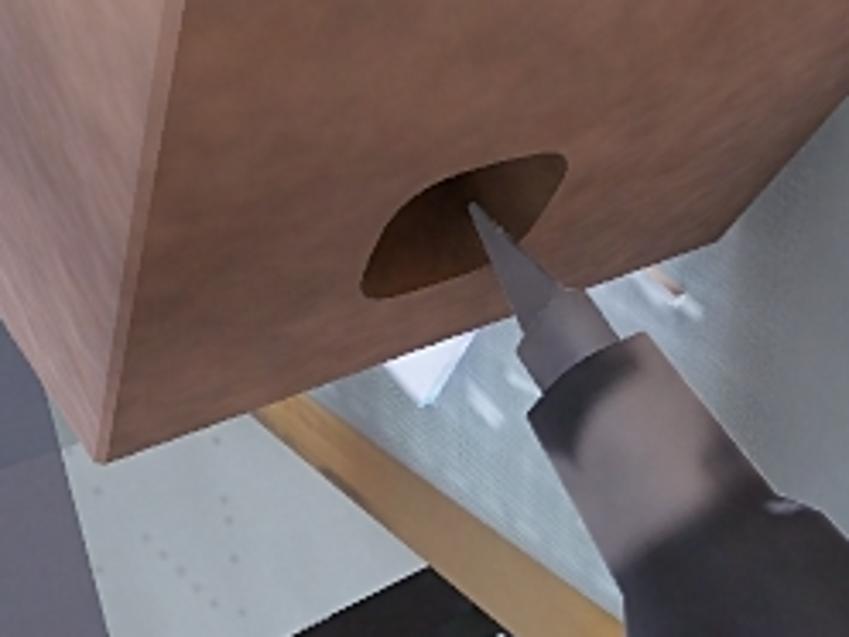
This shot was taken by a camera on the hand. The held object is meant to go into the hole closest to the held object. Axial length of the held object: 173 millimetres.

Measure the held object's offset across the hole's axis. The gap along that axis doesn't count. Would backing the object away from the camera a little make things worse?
No
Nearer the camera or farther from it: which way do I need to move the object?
Farther from it.
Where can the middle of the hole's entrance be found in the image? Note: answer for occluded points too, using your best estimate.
(465, 228)
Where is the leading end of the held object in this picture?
(471, 205)
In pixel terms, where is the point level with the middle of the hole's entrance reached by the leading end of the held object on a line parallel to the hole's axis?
(463, 193)
